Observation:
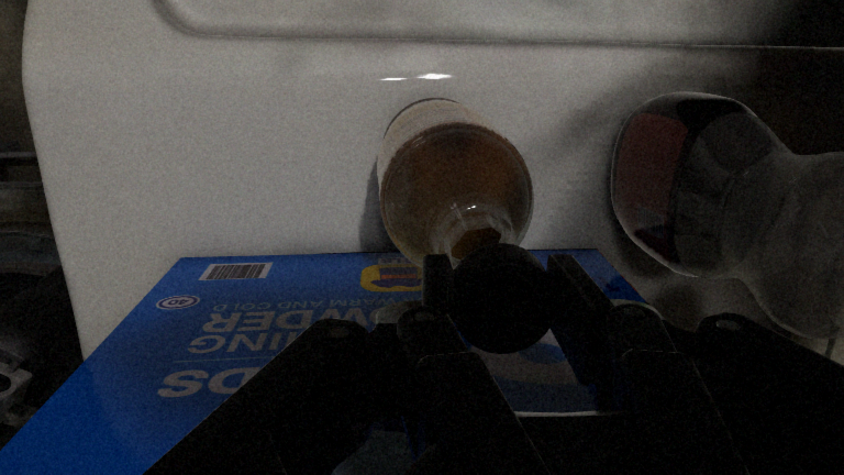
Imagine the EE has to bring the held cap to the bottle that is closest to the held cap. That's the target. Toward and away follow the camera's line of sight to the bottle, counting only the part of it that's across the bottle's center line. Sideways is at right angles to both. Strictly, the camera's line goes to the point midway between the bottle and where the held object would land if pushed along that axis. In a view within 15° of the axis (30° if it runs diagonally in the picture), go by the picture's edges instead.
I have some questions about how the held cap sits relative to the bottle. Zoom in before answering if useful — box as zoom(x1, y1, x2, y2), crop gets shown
zoom(410, 230, 590, 410)
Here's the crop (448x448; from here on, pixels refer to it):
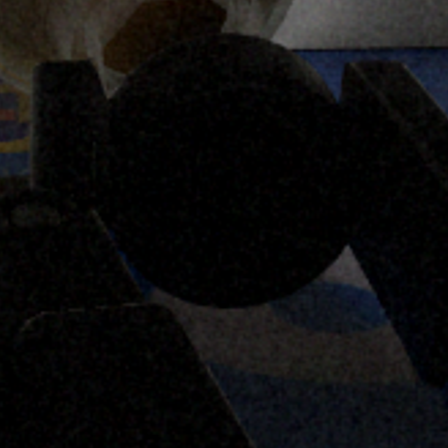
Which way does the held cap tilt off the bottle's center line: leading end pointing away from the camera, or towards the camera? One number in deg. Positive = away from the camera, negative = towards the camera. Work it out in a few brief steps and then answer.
If it were straight, the held cap would be seen about 27° from end-on
It's seen about 26° from end-on
Its back end leans 27 - 26 = 1° towards the camera, so its leading end points away from the camera
=> 1
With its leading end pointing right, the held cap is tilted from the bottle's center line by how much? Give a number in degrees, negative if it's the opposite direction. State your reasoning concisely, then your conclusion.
Leading end at (218, 150)
10 mm back along its center line: (234, 186)
If it were straight, that would be at (235, 187)
The difference has a component of 0.1 px left
At about 8.89 px/mm, that's 0.1 / 8.89 = 0.0 mm
Its back end leans asin(0.0 / 10) = 0° that way
=> 0
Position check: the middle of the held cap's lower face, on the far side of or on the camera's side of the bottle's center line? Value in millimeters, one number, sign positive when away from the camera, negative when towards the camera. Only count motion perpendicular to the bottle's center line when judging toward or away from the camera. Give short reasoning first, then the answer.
Leading end at (218, 150), bottle at (180, 69)
Gap along the axis ≈ 21.4 mm
Pushed straight on, it lands at (188, 82)
Its miss has a component of 14.9 px away from the camera
Scale that way ≈ 6.84 px/mm
Offset = 14.9 / 6.84 = 2.2 mm
=> 2.2
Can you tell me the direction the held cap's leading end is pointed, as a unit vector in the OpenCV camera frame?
[-0.05, -0.32, 0.95]
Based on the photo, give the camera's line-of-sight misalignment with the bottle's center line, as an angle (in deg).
24°
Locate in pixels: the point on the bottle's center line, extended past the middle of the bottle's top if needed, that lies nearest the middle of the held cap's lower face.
(209, 136)
